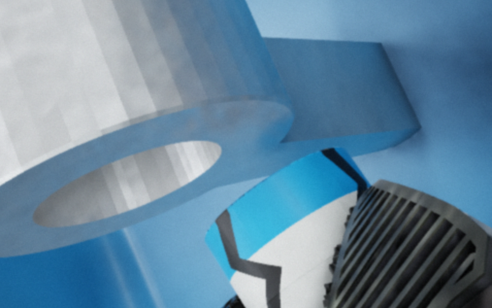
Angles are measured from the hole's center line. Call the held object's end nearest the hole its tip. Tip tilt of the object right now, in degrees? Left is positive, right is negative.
+10°
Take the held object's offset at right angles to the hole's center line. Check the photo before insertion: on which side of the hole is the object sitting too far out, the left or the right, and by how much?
The right, 21.2 mm
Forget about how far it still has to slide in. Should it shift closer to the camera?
No
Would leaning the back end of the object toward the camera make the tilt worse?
Yes
